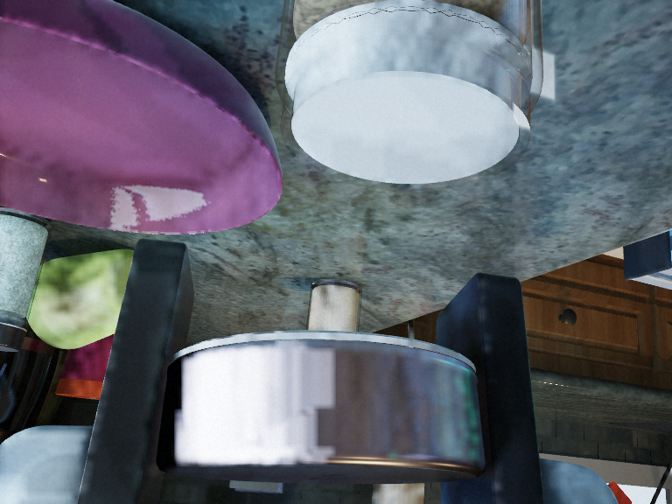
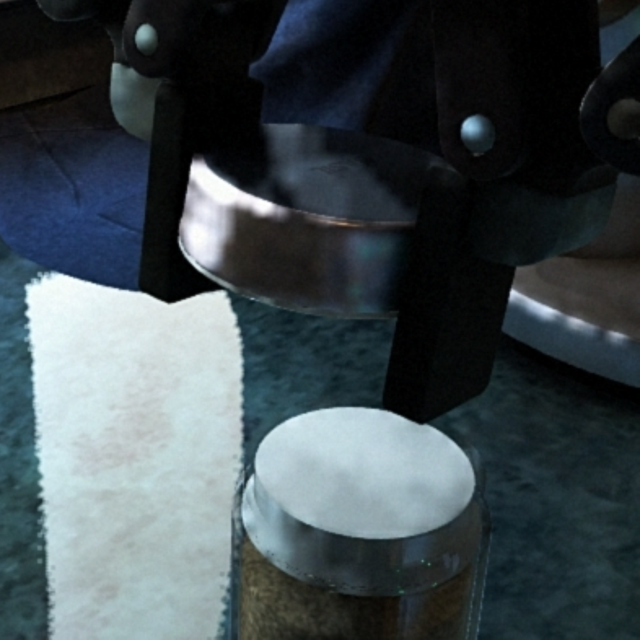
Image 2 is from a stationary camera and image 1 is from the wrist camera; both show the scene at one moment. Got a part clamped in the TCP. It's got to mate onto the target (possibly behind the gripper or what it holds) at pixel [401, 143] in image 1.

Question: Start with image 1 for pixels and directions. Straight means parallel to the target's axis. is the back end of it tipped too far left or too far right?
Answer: right
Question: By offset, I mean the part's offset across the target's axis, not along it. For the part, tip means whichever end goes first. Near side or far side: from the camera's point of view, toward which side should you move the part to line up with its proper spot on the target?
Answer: Near side
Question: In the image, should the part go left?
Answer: No
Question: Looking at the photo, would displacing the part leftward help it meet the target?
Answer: No
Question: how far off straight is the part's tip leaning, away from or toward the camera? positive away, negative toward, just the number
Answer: +5.9°
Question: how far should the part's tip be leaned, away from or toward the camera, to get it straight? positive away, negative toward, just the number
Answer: -5.9°
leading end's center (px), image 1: (322, 371)
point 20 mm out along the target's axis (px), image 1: (393, 259)
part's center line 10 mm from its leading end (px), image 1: (320, 442)
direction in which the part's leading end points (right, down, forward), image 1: [0.01, -0.92, 0.40]
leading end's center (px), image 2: (318, 255)
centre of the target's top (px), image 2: (363, 462)
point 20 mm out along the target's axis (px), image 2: (370, 361)
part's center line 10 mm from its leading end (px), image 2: (328, 196)
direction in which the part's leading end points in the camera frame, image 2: [-0.10, 0.91, 0.41]
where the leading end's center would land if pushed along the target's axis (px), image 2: (309, 451)
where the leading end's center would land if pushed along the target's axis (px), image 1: (345, 144)
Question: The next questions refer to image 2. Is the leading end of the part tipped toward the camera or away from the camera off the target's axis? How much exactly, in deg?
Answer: 3.5° toward
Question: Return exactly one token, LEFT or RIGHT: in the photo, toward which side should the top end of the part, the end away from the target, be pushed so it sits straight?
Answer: LEFT
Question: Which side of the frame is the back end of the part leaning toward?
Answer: Right
